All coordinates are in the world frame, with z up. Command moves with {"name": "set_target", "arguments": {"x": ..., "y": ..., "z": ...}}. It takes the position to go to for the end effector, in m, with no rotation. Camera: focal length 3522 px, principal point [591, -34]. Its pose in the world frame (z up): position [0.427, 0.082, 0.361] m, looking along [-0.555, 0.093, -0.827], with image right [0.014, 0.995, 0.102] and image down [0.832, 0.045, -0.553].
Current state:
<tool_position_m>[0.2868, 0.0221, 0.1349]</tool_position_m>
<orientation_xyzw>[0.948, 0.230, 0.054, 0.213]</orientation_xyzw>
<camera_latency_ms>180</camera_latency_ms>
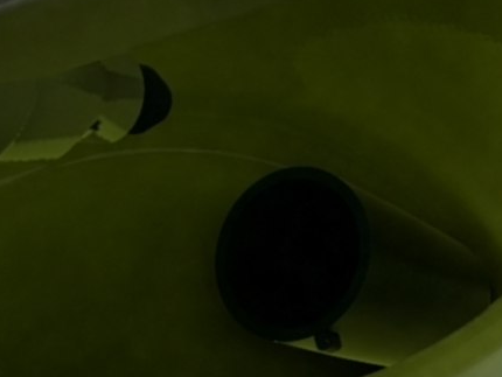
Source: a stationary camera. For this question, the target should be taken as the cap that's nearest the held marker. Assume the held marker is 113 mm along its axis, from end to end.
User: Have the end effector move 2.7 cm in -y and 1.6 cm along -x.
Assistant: {"name": "set_target", "arguments": {"x": 0.2708, "y": -0.0049, "z": 0.1349}}
